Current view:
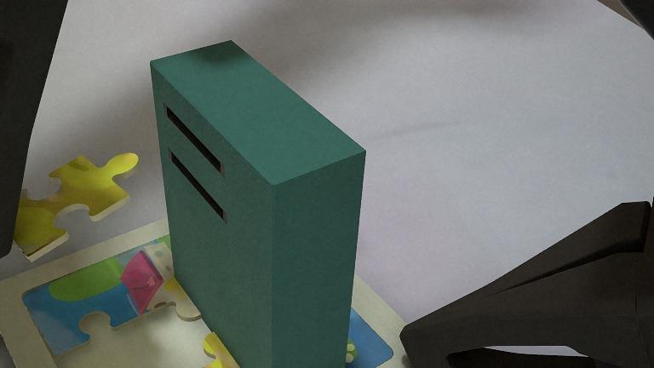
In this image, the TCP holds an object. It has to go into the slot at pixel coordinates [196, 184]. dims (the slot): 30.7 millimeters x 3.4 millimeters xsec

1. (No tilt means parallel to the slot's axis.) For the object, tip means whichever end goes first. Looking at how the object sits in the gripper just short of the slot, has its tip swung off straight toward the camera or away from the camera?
Its tip has swung 2° toward the camera.
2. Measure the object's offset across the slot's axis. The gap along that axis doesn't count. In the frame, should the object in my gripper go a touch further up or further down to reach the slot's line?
down
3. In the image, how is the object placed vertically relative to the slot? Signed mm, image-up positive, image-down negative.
+12 mm
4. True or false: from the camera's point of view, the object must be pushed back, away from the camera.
False
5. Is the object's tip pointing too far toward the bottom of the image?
No
